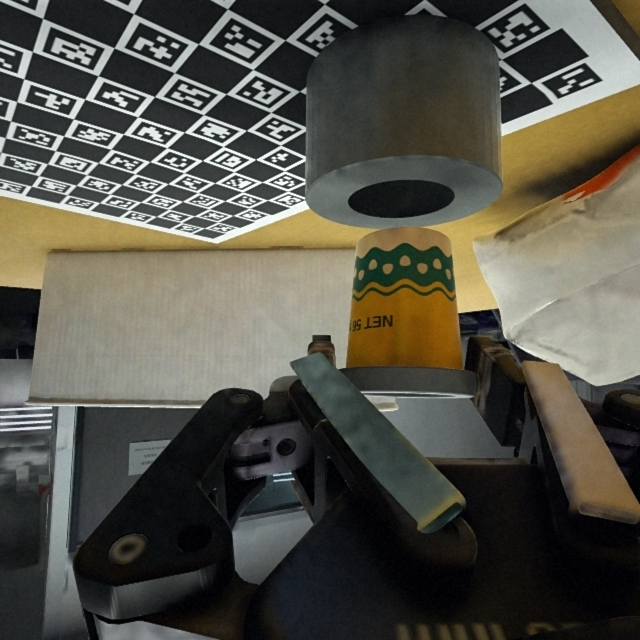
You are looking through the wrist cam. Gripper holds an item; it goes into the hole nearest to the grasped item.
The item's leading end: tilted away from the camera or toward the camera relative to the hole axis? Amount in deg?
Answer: away, 6.1°

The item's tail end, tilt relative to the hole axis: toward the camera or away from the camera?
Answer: toward

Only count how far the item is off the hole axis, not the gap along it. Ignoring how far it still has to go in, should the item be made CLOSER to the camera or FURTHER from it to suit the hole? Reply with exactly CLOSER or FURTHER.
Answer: CLOSER

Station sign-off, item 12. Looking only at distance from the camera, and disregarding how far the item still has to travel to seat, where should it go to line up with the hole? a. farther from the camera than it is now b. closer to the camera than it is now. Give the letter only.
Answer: b
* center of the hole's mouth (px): [400, 201]
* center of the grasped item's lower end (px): [402, 244]
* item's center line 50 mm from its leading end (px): [403, 376]
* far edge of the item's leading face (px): [402, 260]
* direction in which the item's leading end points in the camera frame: [0.03, -0.98, 0.20]
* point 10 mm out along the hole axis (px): [400, 227]
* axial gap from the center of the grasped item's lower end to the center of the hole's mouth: 1.5 cm
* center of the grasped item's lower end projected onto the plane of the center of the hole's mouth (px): [402, 206]
